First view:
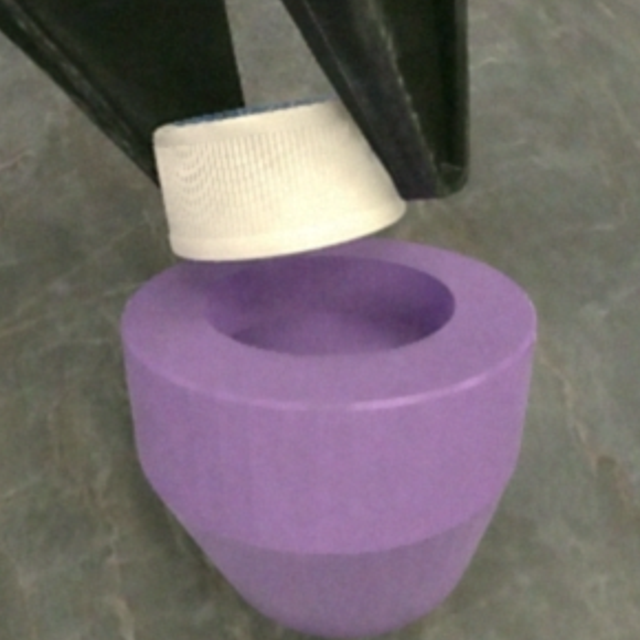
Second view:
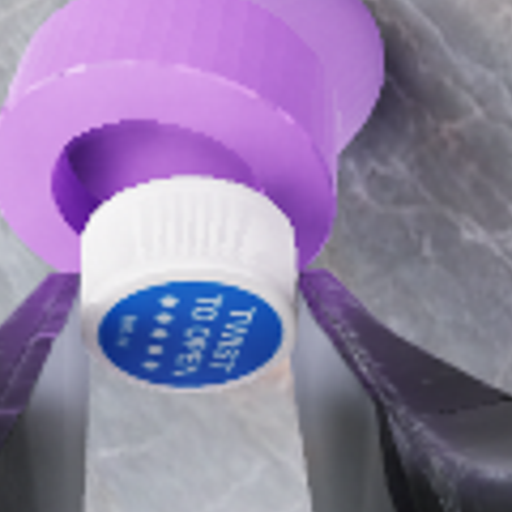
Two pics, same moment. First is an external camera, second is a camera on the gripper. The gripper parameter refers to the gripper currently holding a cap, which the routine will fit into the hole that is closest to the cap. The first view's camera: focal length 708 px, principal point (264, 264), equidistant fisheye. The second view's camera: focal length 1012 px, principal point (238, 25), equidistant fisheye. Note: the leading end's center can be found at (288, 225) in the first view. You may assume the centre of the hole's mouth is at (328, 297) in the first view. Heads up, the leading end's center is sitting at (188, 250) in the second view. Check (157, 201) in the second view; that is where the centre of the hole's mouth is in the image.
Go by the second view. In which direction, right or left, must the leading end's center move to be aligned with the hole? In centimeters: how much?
0.59 cm left
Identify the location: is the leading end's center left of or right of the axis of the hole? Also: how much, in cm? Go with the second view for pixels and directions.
0.59 cm right
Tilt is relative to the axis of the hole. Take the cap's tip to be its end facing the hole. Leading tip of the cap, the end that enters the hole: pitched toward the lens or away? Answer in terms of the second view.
Away
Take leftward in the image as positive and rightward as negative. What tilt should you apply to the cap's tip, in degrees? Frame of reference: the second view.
-9°
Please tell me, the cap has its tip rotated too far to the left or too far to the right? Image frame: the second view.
Too far to the left.
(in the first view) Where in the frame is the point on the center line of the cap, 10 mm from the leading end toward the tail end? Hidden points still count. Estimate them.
(275, 150)
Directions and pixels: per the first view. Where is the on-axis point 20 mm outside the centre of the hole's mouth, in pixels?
(326, 145)
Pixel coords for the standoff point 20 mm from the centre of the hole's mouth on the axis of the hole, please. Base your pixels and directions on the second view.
(134, 305)
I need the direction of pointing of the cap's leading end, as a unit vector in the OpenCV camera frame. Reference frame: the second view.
[-0.06, -0.60, 0.80]
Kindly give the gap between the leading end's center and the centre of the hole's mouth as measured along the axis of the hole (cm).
0.89
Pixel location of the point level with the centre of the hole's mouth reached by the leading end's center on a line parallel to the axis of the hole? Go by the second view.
(196, 205)
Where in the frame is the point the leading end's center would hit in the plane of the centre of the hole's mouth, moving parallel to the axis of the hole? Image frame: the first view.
(290, 289)
